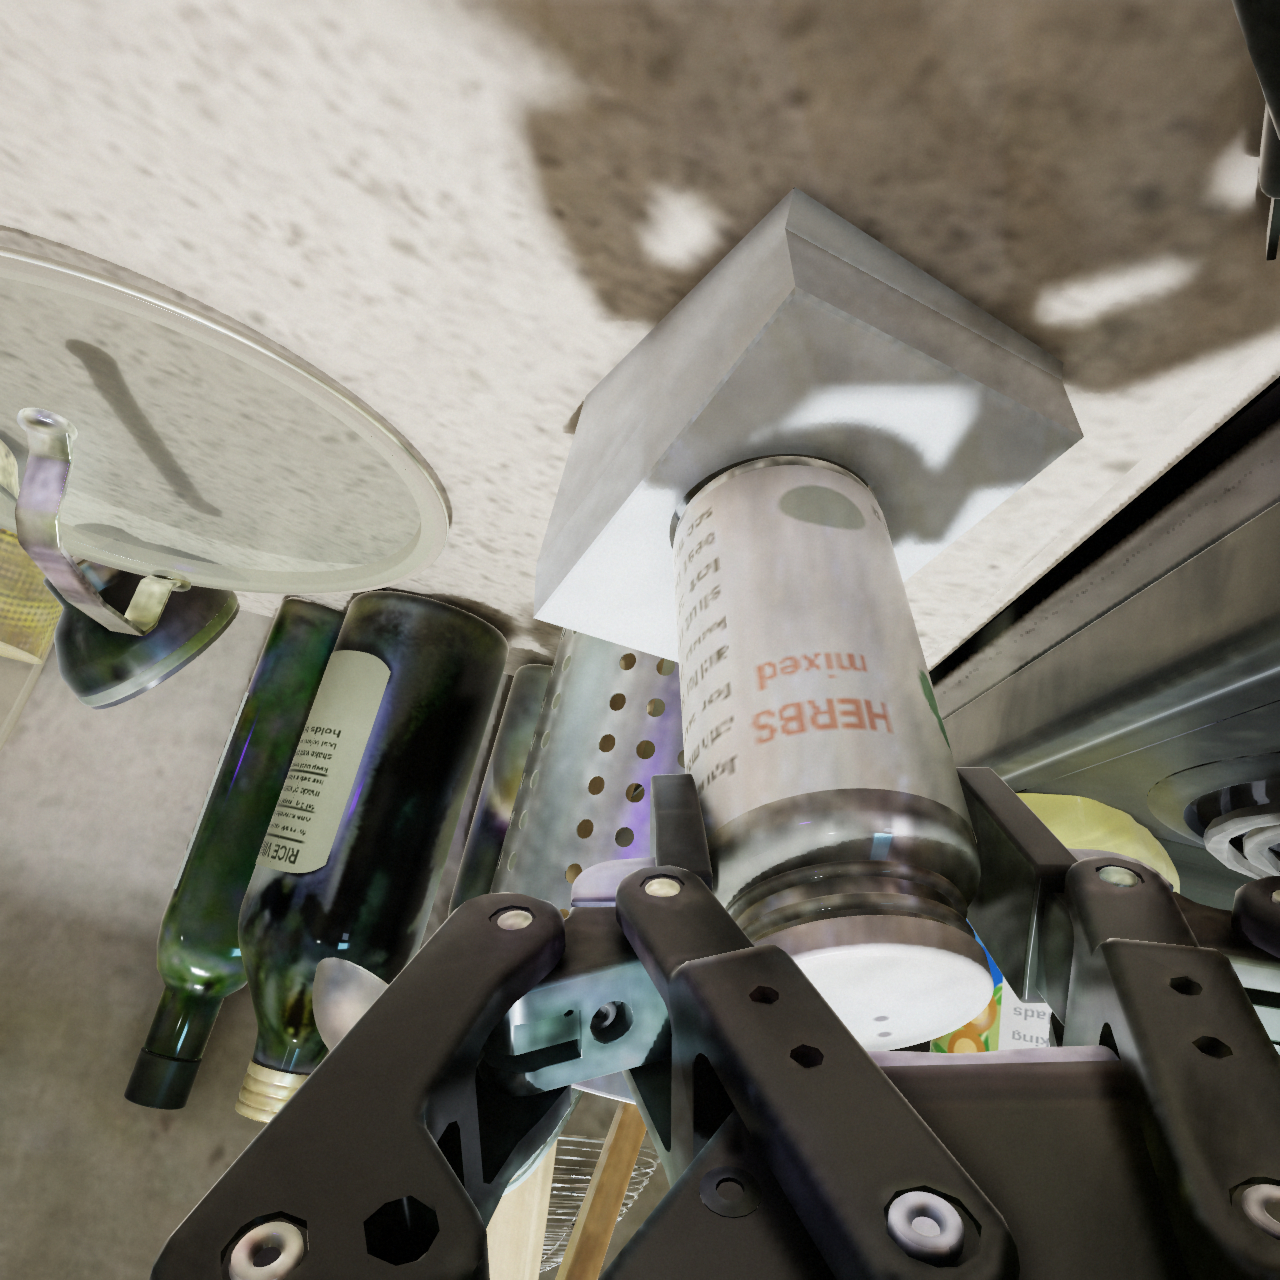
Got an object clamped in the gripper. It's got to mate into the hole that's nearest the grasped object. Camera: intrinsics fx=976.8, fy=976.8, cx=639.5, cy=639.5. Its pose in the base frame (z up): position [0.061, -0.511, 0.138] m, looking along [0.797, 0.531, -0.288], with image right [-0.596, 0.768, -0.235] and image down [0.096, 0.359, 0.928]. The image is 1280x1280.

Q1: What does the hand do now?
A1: Swing the object's tail end 7° away from the viewer, pivoting on its leading end. Move the object 0.004 m away from the viewer. Then guide it straight in.

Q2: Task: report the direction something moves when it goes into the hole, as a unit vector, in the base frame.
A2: [0.39, 0.00, -0.92]

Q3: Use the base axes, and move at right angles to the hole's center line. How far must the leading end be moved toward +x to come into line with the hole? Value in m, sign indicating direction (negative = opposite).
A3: 0.003

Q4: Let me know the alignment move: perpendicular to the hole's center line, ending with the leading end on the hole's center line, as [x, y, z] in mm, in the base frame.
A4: [2.5, 2.7, 1.1]

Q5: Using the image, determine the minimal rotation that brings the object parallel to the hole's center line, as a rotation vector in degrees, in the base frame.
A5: [-4, 6, -2]

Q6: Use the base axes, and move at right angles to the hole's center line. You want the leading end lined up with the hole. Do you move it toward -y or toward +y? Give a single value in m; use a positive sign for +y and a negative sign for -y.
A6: 0.003
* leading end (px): (776, 532)
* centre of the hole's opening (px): (773, 530)
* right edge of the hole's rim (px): (880, 515)
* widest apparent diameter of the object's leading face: 200 px
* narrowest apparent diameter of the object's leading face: 147 px
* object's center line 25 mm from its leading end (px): (789, 614)
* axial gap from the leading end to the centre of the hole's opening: 0.004 m
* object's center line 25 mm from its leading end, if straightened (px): (787, 624)
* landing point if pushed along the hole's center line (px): (774, 518)
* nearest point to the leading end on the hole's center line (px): (775, 543)
